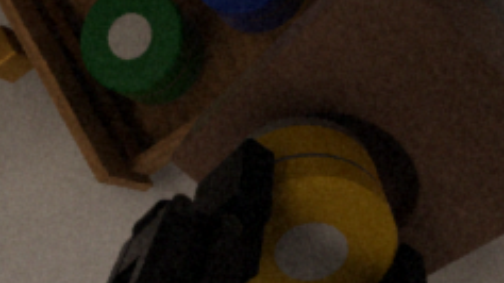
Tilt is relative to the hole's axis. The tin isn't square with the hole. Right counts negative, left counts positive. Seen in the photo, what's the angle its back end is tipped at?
-18.7°
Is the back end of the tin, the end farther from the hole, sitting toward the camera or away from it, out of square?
Toward the camera
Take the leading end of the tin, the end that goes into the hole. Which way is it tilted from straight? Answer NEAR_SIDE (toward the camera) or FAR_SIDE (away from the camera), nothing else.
FAR_SIDE
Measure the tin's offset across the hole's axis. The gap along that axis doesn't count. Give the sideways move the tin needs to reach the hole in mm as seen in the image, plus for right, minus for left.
+9.0 mm
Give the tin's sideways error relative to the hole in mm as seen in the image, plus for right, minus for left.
-9.0 mm
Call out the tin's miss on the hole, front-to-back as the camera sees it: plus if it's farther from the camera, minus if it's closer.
-6.1 mm
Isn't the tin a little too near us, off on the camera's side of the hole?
Yes
